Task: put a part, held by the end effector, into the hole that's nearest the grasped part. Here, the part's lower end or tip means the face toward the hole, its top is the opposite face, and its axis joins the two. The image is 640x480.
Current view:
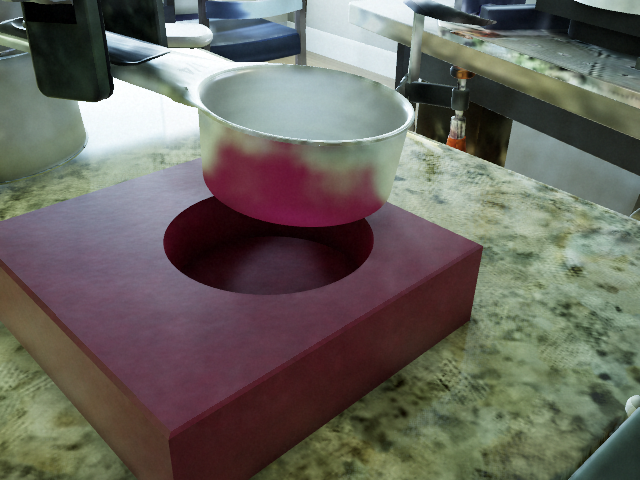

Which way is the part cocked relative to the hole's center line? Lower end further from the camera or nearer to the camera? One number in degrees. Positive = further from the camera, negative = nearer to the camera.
1
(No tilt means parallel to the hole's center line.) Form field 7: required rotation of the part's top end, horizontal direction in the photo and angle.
Left, 4°
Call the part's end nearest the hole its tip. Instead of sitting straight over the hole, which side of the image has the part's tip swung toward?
Left
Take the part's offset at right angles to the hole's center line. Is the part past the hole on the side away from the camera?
Yes
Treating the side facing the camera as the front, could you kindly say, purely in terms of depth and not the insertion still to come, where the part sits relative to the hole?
Behind it
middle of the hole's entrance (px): [269, 233]
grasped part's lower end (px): [297, 182]
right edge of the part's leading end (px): [387, 189]
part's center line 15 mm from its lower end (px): [301, 134]
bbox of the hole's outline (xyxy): [163, 187, 373, 294]
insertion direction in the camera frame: [-0.03, 0.86, 0.51]
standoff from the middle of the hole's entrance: 8.0 mm
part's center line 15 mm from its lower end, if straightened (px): [297, 134]
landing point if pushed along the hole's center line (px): [297, 207]
